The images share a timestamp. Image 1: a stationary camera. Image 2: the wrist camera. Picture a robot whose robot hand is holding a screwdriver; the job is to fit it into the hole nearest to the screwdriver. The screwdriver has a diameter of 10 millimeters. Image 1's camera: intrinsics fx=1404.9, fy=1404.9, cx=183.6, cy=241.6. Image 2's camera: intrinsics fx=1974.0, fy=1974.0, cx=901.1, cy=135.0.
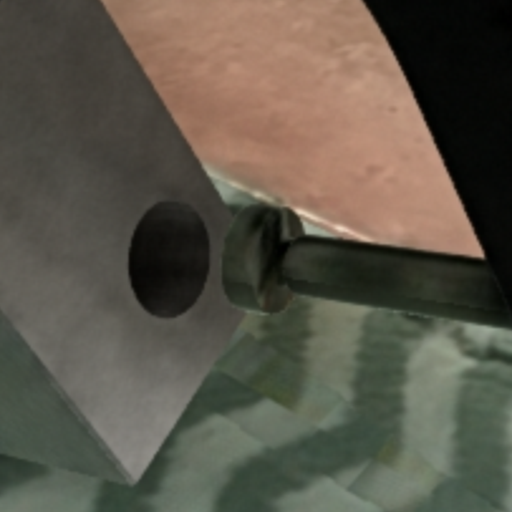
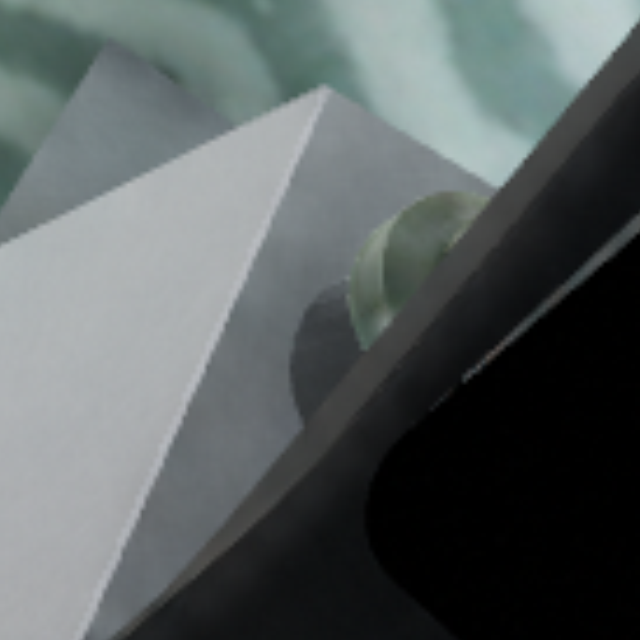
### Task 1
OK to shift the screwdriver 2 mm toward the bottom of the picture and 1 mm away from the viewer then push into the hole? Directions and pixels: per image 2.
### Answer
Not yet. Swing the screwdriver's tail end 9° toward the bottom of the picture and 3° toward the viewer, pivoting on its leading end. Then make that move, and slide it straight in.
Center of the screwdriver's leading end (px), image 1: [242, 255]
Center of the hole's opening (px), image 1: [170, 259]
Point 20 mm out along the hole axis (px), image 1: [340, 274]
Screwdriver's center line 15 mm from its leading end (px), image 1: [389, 277]
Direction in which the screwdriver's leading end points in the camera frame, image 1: [-0.83, -0.12, 0.55]
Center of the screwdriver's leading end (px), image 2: [432, 313]
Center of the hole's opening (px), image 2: [392, 372]
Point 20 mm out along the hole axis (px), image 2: [610, 314]
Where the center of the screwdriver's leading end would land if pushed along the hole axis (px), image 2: [365, 333]
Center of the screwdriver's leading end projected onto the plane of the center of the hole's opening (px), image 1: [187, 251]
